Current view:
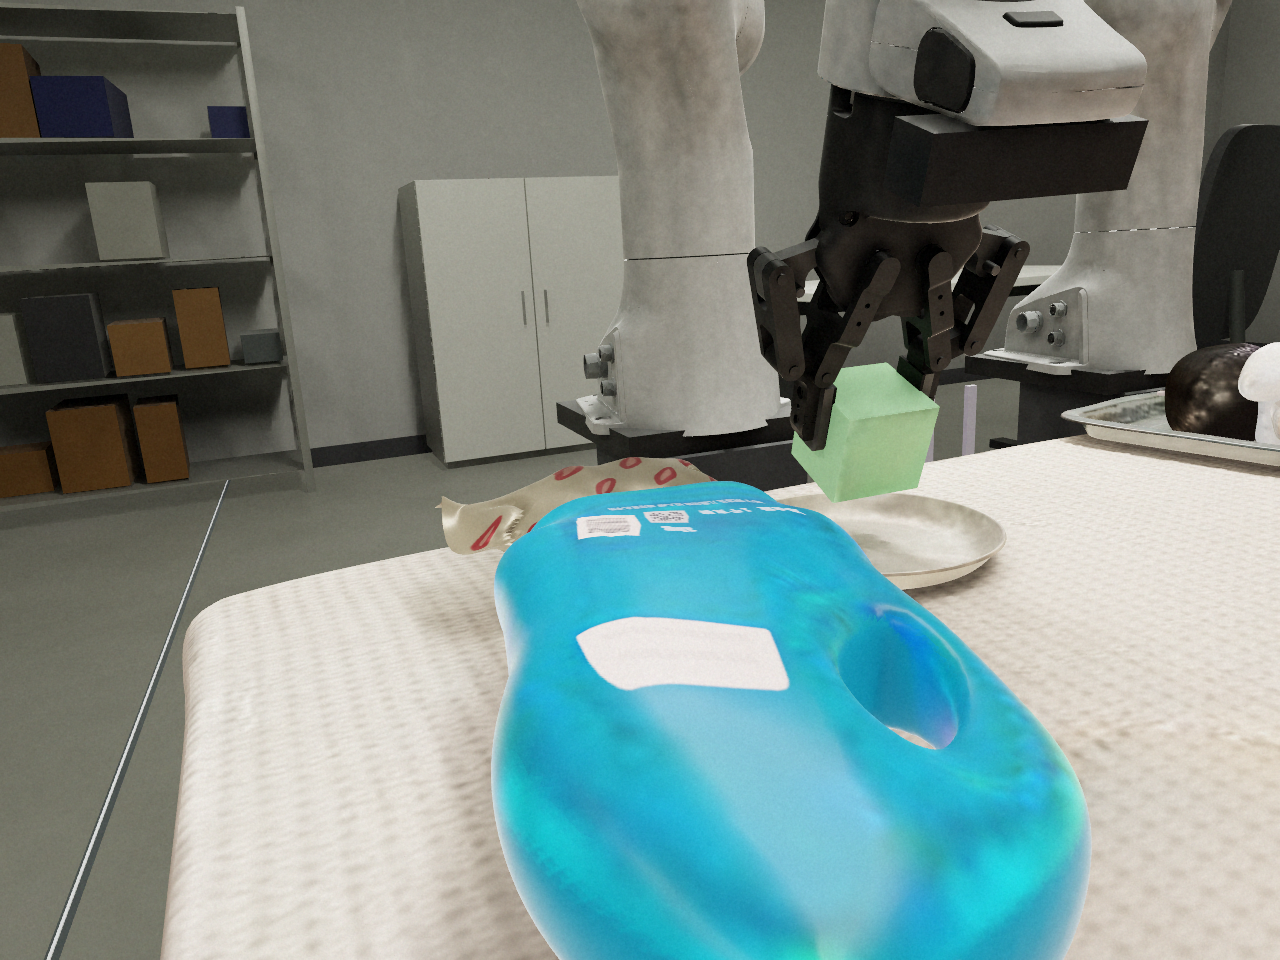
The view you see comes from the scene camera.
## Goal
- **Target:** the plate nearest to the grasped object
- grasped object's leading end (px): (852, 470)
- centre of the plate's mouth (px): (862, 526)
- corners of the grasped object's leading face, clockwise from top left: (790, 453), (871, 440), (918, 489), (832, 504)
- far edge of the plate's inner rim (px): (862, 491)
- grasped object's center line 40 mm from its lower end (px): (865, 405)
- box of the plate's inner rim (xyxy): [732, 491, 1002, 571]
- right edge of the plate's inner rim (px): (1001, 529)
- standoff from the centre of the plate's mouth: 25.3 mm
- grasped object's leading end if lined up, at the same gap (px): (862, 479)
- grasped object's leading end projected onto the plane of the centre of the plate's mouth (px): (852, 516)
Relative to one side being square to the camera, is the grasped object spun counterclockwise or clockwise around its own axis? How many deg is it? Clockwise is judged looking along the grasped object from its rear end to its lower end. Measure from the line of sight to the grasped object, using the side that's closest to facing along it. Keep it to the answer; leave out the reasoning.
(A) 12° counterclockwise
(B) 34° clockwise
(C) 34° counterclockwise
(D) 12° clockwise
C
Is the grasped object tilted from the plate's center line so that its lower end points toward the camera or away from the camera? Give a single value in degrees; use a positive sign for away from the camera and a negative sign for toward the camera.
+18
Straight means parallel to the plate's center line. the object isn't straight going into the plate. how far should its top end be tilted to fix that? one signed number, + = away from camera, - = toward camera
+18°
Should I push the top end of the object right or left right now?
Left
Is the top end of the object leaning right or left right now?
Right
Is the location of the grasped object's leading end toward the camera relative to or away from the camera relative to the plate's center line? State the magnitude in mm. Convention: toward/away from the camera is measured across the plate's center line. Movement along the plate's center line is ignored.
away, 18.2 mm
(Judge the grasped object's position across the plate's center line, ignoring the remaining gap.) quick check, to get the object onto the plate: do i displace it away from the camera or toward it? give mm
toward the camera, 18.2 mm
